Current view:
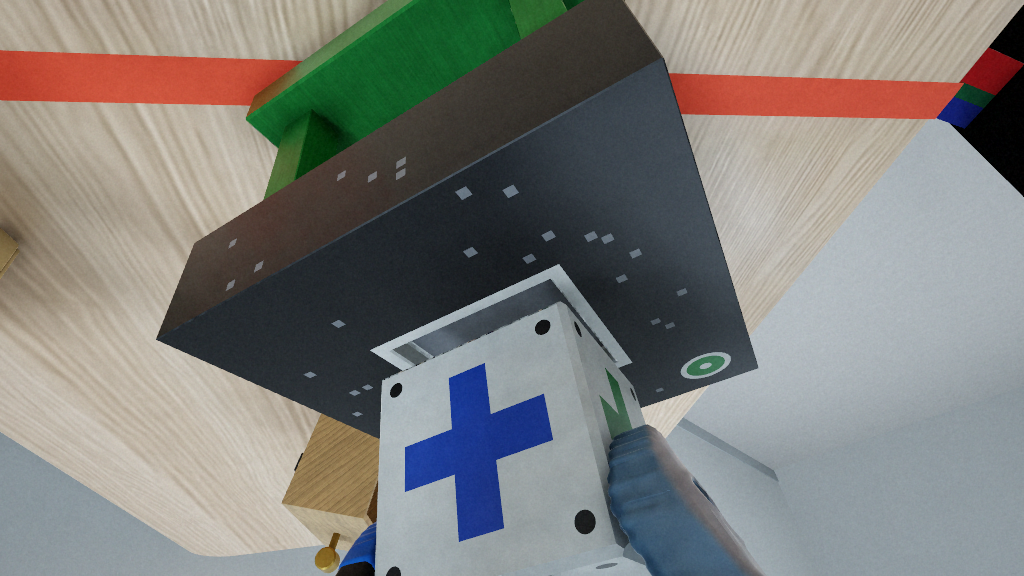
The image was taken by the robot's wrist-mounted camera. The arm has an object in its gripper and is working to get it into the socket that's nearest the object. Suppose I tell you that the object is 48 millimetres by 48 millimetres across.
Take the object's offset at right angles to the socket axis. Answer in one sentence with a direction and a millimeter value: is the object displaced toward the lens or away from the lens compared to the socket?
It is displaced 15.5 mm toward the lens.
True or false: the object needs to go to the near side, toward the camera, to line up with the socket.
False
